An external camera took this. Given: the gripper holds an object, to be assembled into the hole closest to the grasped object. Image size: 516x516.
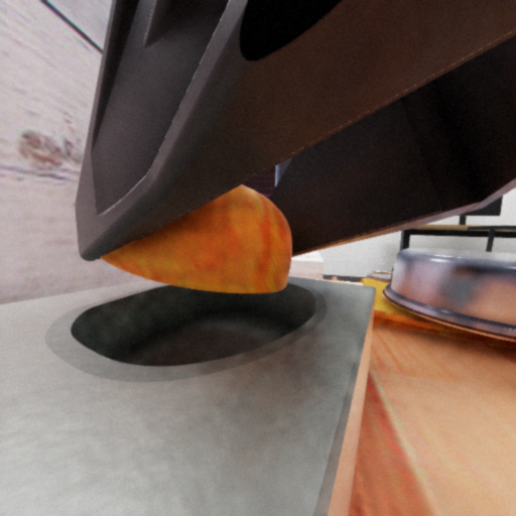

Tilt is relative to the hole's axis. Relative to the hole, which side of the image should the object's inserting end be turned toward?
Right
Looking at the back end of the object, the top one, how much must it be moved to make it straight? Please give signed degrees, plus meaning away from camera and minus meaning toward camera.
+3°
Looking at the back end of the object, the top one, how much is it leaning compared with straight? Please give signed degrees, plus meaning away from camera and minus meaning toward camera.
-3°
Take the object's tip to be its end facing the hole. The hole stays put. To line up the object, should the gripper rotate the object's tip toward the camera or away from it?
Rotate the tip 3° toward the camera.
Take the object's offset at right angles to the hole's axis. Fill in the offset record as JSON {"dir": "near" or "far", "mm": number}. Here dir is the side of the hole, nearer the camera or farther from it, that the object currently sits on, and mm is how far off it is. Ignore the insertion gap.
{"dir": "far", "mm": 8}
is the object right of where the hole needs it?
no
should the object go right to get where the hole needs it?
yes
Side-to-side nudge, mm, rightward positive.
4 mm
